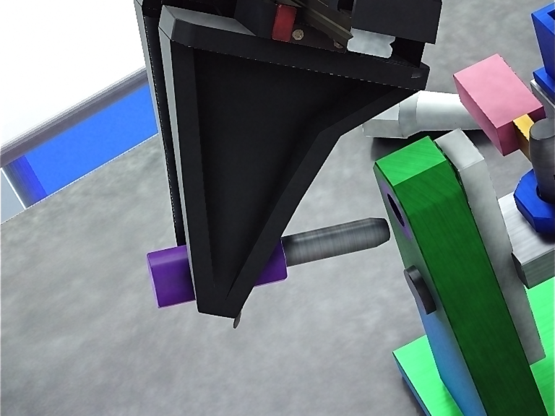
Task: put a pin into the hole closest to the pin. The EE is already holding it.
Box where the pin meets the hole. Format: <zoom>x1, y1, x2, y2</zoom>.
<zoom>280, 110, 480, 310</zoom>
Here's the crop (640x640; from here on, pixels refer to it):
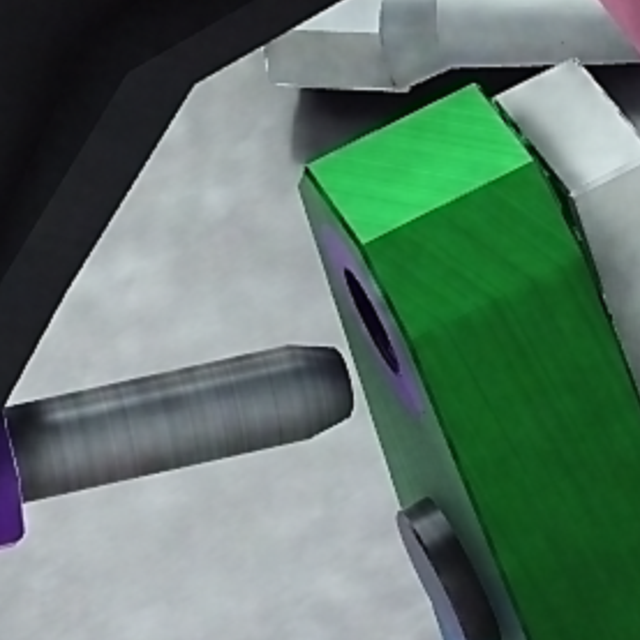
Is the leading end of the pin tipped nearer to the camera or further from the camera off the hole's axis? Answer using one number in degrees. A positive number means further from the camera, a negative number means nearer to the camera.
+6
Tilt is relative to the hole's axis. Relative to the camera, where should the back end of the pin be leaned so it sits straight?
Away from the camera
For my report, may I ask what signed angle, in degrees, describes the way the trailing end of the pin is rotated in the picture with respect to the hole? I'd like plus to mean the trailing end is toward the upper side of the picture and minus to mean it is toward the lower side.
+15°
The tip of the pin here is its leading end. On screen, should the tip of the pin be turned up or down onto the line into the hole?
up
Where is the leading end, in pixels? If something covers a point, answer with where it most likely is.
(344, 381)
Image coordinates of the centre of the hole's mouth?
(373, 321)
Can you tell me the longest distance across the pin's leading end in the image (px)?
81
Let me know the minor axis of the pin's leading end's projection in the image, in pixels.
17
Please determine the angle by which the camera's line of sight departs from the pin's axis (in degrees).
78
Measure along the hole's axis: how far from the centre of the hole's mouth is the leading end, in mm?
4.3 mm
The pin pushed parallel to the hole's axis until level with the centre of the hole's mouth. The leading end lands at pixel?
(390, 357)
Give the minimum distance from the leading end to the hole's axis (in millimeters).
3.6
